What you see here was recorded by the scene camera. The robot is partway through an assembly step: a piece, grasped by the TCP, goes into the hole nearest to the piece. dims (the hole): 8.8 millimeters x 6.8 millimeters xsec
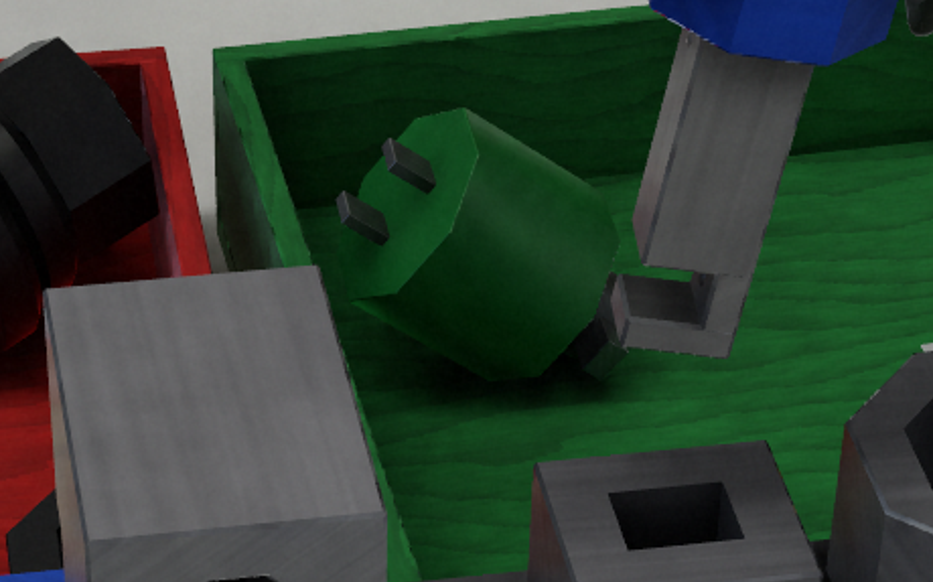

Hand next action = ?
Swing the piece's top 9° left and 4° toward the camera, pivoting on its leading end. Twist it 7° counterclockwise, as seen from its top. Move the piece 2 mm right and 3 mm toward the camera. Then guide it straight in.

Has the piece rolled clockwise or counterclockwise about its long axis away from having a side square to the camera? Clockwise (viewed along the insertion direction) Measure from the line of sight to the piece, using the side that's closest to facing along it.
counterclockwise

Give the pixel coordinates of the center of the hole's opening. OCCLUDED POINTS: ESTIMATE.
[675, 515]

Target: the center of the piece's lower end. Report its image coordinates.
[668, 331]

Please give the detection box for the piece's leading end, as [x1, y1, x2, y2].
[609, 301, 729, 361]

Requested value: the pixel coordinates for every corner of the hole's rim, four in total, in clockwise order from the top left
[606, 493], [722, 481], [745, 539], [627, 551]

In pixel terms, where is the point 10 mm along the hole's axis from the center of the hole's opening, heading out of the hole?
[685, 406]

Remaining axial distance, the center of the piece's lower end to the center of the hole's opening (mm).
14 mm

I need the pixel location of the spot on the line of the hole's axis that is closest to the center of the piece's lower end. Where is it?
[689, 358]

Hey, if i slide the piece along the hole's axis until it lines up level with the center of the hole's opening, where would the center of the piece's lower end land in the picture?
[655, 488]
